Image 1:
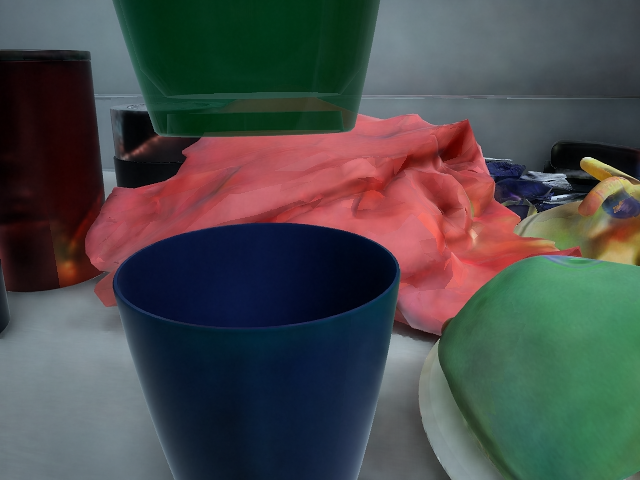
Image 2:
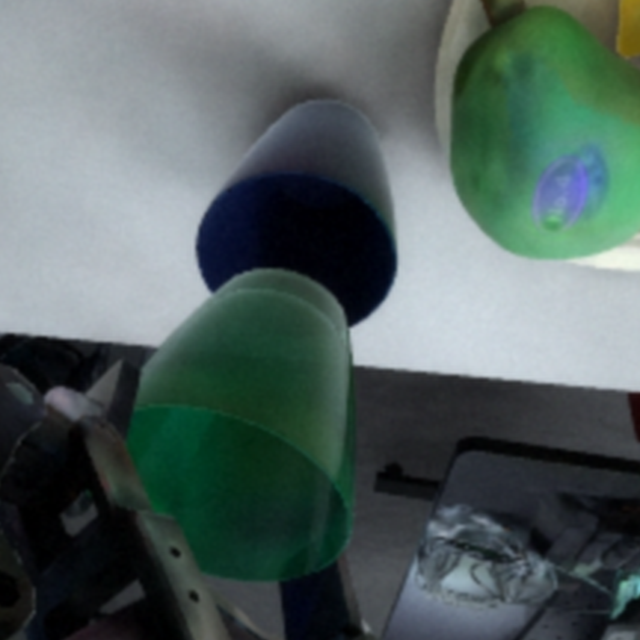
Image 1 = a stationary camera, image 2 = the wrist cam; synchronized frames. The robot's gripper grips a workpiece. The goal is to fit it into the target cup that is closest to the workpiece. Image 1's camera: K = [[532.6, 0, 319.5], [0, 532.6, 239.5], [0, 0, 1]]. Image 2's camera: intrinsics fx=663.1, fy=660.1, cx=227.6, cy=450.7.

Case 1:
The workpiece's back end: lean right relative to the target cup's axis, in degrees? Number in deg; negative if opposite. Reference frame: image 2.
-3
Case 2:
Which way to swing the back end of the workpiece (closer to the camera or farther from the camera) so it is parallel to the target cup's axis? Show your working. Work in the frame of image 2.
If it were straight, the workpiece would be seen about 44° from end-on
It's seen about 40° from end-on
Its back end leans 44 - 40 = 4° closer to the camera, so its leading end points farther from the camera
Final answer: farther
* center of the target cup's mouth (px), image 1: (261, 265)
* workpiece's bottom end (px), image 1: (257, 133)
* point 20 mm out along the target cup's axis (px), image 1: (257, 196)
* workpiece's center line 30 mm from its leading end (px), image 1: (251, 9)
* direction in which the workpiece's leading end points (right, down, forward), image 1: [0.02, 0.97, 0.23]
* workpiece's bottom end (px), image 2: (278, 328)
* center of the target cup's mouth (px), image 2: (293, 263)
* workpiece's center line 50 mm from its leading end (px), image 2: (243, 427)
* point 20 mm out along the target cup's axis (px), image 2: (284, 297)
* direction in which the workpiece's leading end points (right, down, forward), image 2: [0.26, -0.73, 0.63]
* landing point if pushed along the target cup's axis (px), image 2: (295, 264)
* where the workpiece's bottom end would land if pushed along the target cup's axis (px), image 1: (263, 265)
